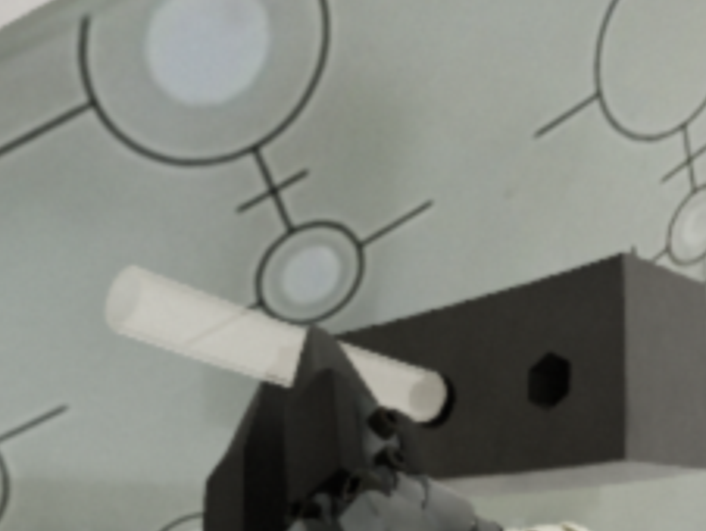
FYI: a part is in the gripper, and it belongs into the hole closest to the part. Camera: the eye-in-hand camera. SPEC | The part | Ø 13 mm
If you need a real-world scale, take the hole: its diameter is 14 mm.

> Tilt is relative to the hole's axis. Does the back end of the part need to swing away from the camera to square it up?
Yes
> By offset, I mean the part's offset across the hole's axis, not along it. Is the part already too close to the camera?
No
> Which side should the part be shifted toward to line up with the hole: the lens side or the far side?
the lens side
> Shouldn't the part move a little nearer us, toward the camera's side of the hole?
Yes
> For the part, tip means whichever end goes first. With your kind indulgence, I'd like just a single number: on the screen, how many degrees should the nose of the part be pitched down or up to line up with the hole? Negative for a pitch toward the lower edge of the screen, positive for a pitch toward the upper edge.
+2°
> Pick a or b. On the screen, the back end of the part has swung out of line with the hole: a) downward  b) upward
b
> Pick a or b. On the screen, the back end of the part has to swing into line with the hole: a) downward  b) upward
a
